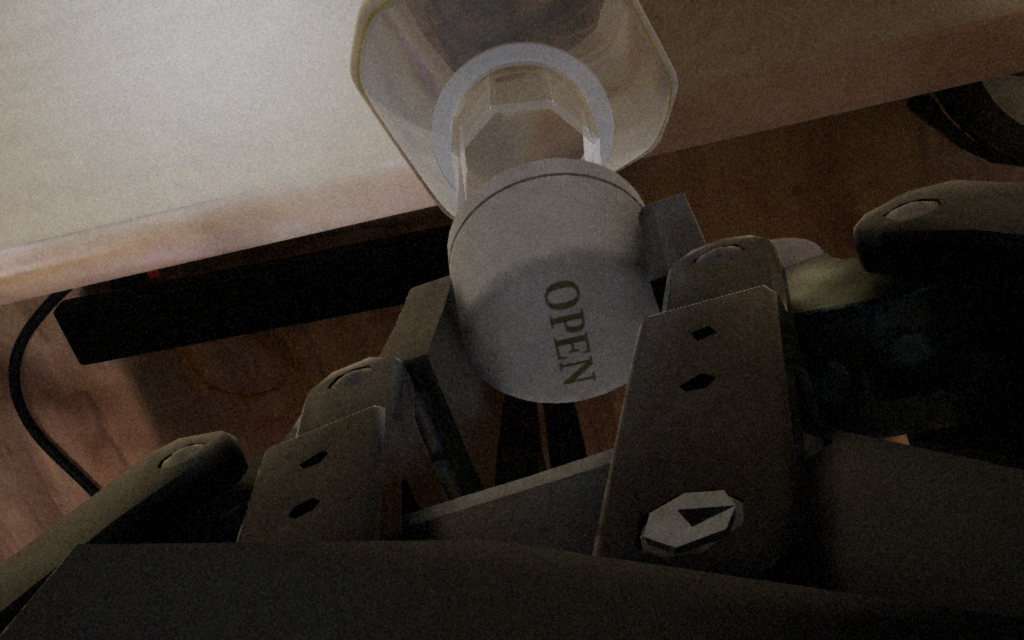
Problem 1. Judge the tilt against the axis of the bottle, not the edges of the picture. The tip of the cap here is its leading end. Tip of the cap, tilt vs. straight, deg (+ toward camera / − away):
14°

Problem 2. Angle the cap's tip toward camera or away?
away

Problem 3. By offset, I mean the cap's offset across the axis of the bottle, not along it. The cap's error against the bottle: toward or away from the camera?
Away

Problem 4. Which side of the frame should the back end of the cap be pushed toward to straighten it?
Left

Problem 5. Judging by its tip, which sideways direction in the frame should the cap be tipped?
Right

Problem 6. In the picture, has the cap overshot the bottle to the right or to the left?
It has overshot to the right.

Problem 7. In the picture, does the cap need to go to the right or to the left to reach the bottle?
It needs to go to the left.
